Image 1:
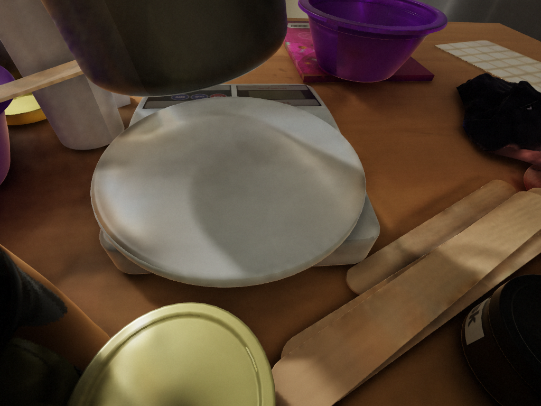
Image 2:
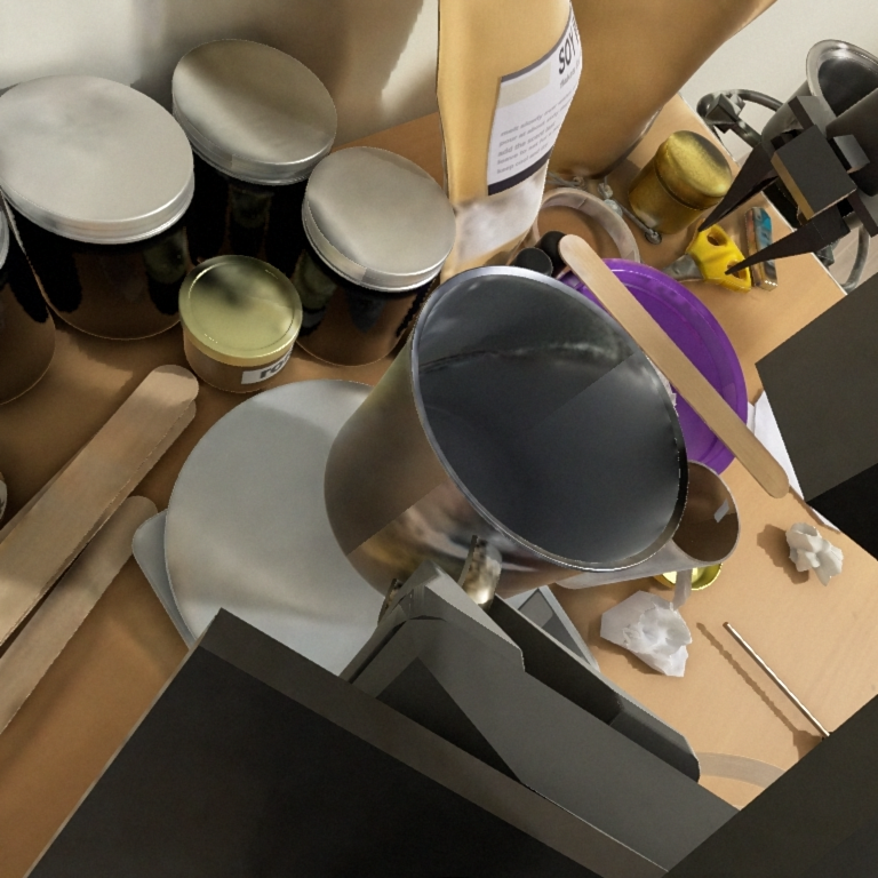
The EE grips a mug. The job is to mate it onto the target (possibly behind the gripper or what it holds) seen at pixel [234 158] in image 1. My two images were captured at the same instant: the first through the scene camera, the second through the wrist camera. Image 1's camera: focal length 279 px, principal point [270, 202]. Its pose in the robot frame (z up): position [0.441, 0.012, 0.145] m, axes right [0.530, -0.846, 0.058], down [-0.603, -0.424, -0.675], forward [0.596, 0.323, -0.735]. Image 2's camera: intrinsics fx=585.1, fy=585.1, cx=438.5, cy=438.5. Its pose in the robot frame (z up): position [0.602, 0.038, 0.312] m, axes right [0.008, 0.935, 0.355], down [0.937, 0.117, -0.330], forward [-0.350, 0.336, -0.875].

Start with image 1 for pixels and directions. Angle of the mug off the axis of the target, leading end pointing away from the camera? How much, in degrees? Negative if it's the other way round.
0
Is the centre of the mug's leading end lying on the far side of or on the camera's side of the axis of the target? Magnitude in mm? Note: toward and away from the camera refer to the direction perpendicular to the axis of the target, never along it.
far side, 14 mm
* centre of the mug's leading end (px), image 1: [190, 51]
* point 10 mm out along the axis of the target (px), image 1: [234, 144]
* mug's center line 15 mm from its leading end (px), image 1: [179, 14]
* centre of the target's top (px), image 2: [346, 528]
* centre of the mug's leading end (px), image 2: [429, 501]
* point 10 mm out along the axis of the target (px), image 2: [351, 524]
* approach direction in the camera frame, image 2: [-0.36, 0.33, 0.87]
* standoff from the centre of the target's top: 54 mm
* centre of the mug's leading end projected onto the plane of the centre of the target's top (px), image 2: [391, 528]
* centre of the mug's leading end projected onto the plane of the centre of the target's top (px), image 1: [204, 146]
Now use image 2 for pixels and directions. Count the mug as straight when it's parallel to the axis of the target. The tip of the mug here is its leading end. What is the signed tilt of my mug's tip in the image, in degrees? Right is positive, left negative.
-7°
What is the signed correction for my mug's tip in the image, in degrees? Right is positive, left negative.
7°
